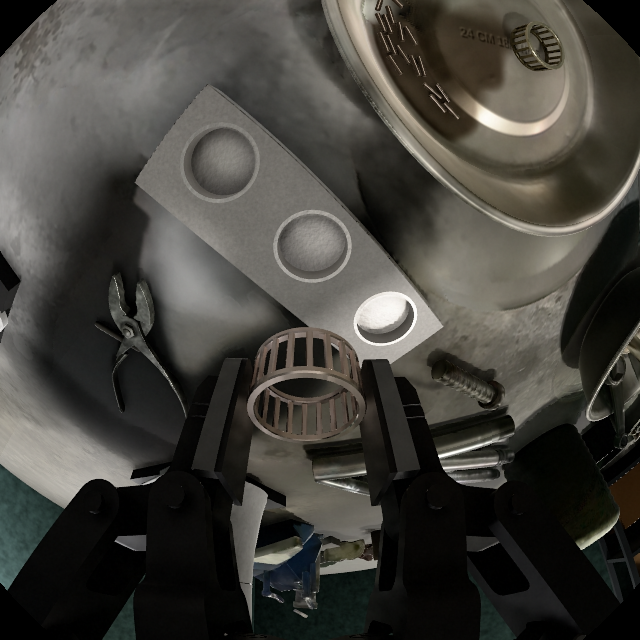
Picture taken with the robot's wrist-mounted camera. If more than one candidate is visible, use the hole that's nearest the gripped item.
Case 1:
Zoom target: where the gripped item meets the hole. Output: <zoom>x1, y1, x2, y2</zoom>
<zoom>160, 130, 500, 470</zoom>
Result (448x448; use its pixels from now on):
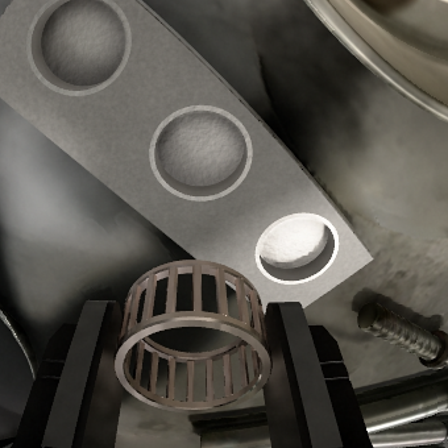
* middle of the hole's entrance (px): [200, 155]
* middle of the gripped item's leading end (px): [193, 314]
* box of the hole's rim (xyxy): [154, 110, 247, 196]
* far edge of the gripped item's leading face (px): [195, 357]
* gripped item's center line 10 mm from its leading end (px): [193, 345]
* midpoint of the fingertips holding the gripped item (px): [192, 349]
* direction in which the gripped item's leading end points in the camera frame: [-0.03, -0.57, 0.82]
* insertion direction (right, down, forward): [-0.04, -0.57, 0.82]
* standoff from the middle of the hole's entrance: 8.0 cm
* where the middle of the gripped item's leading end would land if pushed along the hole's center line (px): [192, 178]
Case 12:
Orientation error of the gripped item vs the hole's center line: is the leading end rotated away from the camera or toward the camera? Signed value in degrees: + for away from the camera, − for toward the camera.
0
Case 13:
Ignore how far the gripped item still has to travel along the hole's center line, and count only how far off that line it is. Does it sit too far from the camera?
Yes.
